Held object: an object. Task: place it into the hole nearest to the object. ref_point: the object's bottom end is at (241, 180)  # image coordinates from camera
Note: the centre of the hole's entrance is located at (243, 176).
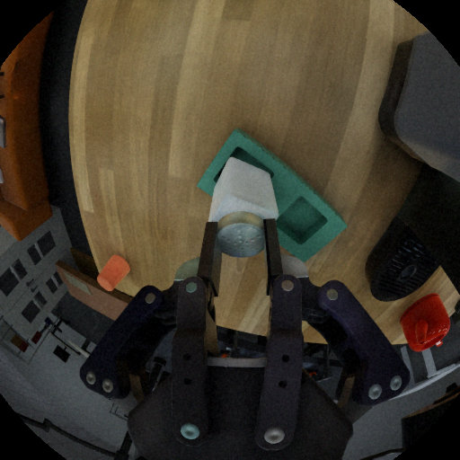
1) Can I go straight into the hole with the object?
Not yet. Swing the object's back end 12 degrees left and 10 degrees toward the camera, pivoting on its leading end. Twist it 9 degrees clockwise, as seen from its back end. Shift the object 0.20 cm toward the camera. Then push it straight in.
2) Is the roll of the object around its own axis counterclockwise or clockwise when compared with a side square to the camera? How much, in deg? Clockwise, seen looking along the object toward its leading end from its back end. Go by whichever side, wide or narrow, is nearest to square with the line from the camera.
clockwise, 26 degrees
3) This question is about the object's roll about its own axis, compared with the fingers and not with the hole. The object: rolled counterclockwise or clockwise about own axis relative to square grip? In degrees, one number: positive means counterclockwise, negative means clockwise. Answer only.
-31
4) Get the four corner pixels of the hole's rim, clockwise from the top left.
(237, 145), (275, 173), (248, 205), (212, 180)
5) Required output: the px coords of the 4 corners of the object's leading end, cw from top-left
(230, 155), (270, 172), (250, 203), (213, 189)
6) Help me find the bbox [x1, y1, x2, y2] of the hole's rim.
[212, 145, 275, 205]
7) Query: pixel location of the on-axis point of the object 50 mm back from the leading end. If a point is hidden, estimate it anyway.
(241, 224)
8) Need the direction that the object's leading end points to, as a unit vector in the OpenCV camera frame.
[0.04, -0.73, 0.68]
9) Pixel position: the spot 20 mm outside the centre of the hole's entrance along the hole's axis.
(240, 184)
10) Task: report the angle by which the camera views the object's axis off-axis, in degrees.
32 degrees
